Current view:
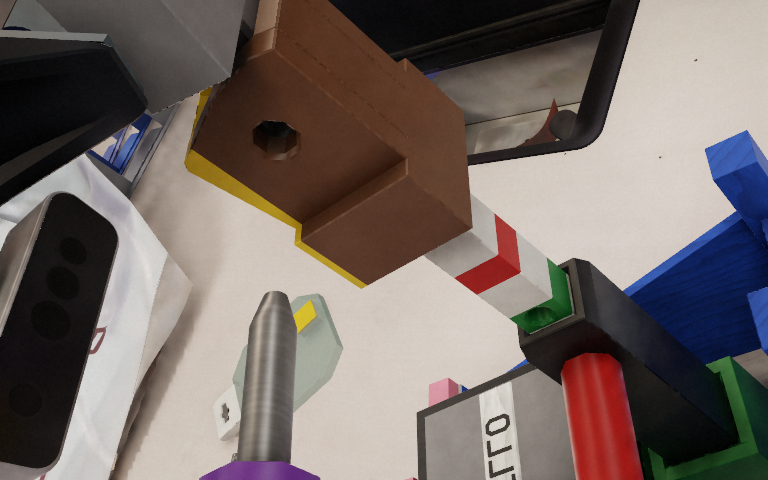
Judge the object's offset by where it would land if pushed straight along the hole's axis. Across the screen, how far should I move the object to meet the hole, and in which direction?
3 mm to the left

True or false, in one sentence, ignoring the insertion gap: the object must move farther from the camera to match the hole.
False, it must not move farther from the camera.

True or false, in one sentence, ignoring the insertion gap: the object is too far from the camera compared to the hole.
True, it is too far from the camera.
